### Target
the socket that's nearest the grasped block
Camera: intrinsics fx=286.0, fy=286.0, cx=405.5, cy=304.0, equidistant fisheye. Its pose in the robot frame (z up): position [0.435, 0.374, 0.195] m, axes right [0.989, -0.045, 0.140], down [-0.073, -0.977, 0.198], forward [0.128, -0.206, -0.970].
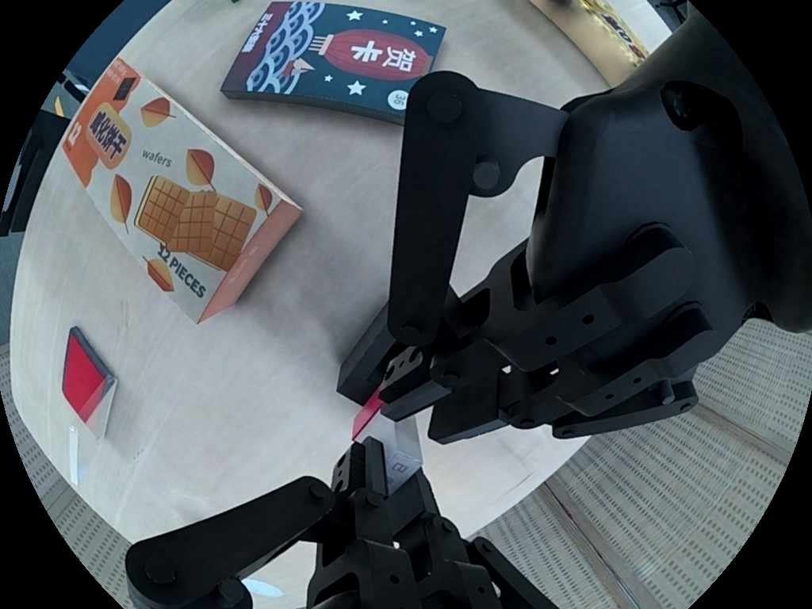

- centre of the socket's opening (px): x=400, y=362
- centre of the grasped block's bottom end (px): x=382, y=404
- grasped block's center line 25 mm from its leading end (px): x=383, y=428
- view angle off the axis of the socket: 24°
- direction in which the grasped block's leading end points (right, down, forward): [-0.10, -0.18, 0.98]
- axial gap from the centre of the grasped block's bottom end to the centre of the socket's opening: 5.1 mm
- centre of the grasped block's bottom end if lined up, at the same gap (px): x=401, y=366
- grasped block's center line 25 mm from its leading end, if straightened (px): x=385, y=428
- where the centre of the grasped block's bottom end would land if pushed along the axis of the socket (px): x=382, y=400
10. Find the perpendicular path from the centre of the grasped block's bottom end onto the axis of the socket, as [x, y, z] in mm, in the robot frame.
[12.8, 24.8, 0.0]
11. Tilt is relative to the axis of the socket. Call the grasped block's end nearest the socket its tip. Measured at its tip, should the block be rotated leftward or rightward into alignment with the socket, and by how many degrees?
Leftward, 2°
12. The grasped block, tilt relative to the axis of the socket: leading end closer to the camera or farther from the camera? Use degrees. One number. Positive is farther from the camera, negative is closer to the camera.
1
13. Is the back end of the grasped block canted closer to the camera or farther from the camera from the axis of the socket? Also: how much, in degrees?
1° closer
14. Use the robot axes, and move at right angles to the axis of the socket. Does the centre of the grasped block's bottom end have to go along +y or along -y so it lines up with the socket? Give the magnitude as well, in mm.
24.8 mm +y
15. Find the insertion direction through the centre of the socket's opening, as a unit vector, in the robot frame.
[0.00, 0.00, -1.00]
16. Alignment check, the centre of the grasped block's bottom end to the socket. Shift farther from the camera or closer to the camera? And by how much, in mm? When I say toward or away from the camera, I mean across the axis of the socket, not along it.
23.2 mm closer
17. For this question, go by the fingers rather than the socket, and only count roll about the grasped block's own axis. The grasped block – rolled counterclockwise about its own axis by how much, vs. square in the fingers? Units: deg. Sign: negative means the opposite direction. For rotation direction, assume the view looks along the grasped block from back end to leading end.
0
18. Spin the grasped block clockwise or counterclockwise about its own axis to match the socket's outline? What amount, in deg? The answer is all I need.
0°
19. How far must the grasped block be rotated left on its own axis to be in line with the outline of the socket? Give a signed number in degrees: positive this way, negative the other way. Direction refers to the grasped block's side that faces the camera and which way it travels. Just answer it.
0
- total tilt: 3°
